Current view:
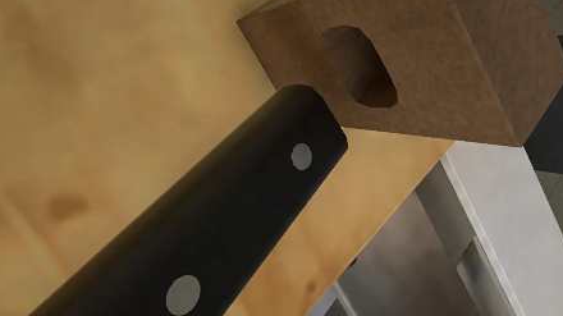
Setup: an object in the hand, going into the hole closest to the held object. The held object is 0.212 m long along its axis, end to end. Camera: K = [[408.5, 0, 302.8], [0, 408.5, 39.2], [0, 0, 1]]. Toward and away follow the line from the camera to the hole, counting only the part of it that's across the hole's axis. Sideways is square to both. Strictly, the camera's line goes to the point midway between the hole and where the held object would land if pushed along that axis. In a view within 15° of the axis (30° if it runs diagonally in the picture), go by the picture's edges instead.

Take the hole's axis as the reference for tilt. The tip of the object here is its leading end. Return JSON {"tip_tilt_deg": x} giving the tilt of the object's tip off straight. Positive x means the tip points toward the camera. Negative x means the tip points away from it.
{"tip_tilt_deg": -12}

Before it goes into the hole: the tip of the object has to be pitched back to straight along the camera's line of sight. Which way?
Toward the lens
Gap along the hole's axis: 14.3 mm

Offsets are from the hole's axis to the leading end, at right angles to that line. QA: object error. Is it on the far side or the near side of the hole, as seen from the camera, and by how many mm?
Far side, 16.7 mm

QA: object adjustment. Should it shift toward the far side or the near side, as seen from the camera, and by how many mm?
Near side, 16.7 mm
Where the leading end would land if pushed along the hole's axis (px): (341, 92)
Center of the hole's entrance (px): (358, 68)
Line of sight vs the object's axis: 53°
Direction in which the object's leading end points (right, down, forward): [0.55, -0.47, 0.69]
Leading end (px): (311, 119)
